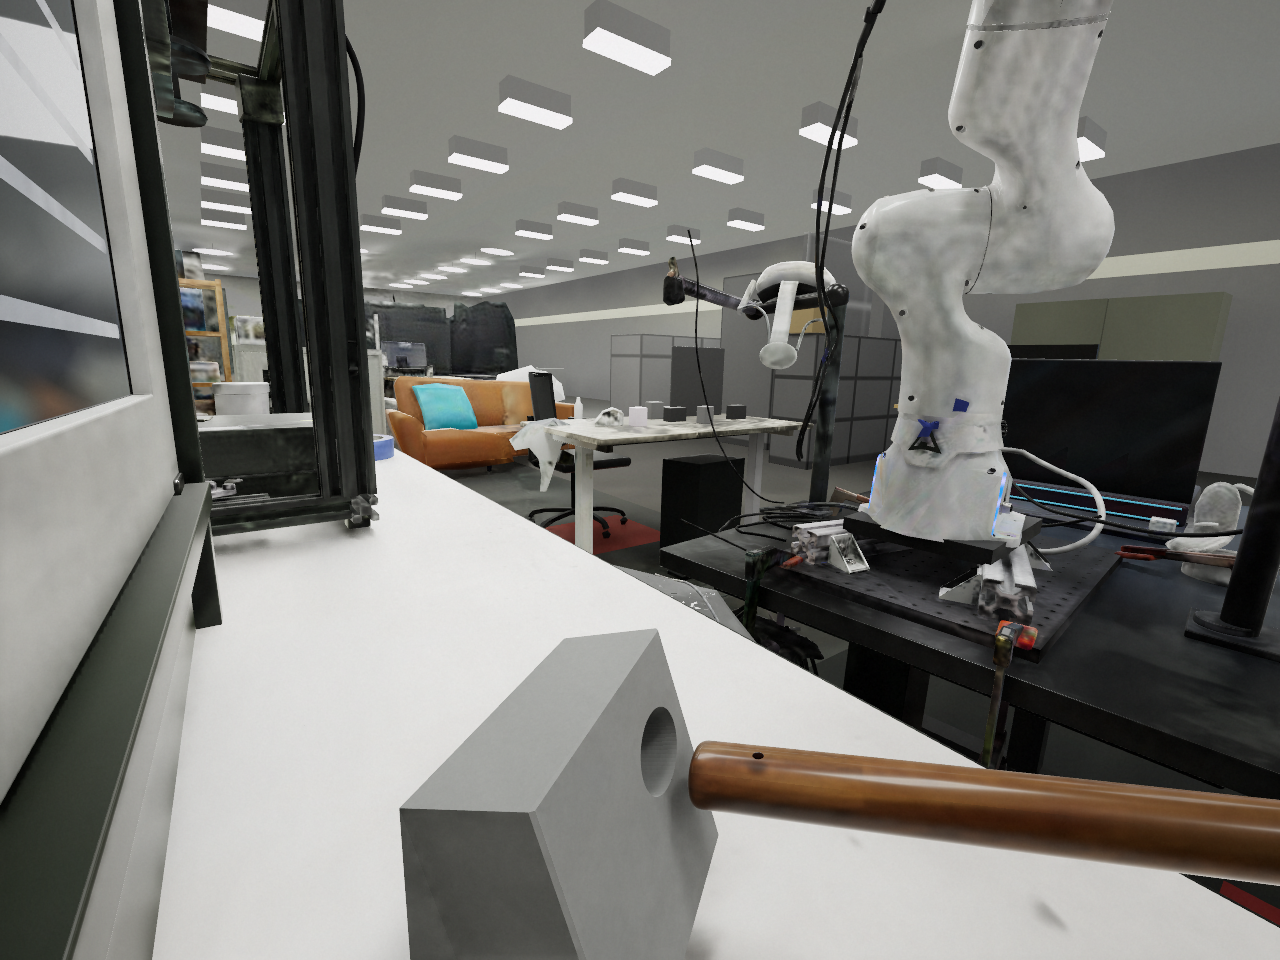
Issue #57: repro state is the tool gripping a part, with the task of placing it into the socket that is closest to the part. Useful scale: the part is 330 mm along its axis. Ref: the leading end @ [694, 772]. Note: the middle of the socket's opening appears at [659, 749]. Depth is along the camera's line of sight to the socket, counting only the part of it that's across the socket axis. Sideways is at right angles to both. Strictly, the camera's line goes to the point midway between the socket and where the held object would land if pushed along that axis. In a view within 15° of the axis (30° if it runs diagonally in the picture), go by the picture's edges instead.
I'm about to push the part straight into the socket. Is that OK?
Not yet. Swing the part's tail end 6.1 deg toward the top of the picture and 3.9 deg nearer to the camera, pivoting on its leading end. Move the part 5 mm toward the top of the picture and 5 mm nearer to the camera. Then slide it straight in.
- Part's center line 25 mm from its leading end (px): [806, 786]
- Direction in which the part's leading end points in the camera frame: [-0.92, 0.08, 0.38]
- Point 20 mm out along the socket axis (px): [743, 748]
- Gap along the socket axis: 6 mm
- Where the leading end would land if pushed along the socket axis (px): [669, 772]
